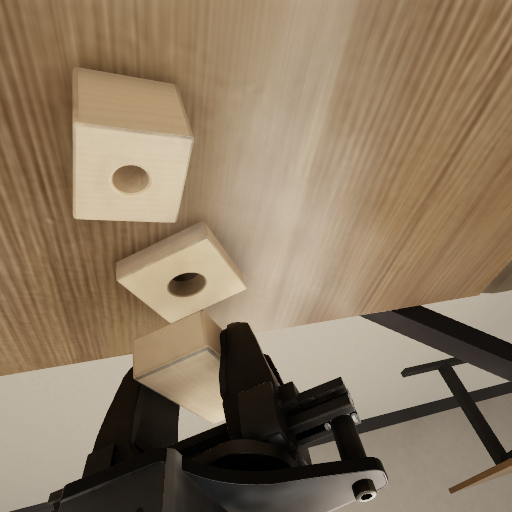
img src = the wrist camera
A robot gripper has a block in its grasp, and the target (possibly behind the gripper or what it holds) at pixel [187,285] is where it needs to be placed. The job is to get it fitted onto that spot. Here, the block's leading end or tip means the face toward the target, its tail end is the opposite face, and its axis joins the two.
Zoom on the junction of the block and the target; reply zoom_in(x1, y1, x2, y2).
zoom_in(20, 212, 320, 512)
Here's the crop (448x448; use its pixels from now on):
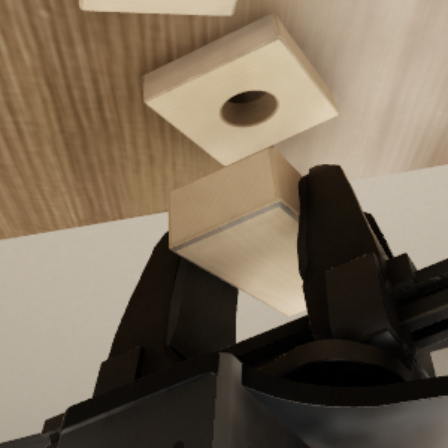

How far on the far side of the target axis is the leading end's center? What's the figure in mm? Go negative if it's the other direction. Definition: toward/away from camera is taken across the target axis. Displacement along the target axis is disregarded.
5.1

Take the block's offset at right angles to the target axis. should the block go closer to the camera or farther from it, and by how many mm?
closer to the camera, 5.1 mm

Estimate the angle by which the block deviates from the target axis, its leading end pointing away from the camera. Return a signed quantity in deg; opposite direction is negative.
4

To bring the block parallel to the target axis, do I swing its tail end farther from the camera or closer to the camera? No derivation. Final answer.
farther

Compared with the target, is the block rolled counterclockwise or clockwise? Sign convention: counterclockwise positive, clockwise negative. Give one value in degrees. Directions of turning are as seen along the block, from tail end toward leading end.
1

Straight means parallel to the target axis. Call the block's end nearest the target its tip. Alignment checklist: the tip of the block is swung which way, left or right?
right

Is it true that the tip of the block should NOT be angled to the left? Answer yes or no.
no
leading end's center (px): (276, 215)
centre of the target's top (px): (249, 109)
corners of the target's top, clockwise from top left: (141, 102), (281, 35), (340, 115), (224, 168)
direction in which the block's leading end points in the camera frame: [-0.24, -0.70, 0.67]
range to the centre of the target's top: 18.6 cm
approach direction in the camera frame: [-0.28, -0.74, 0.62]
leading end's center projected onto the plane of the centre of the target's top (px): (254, 118)
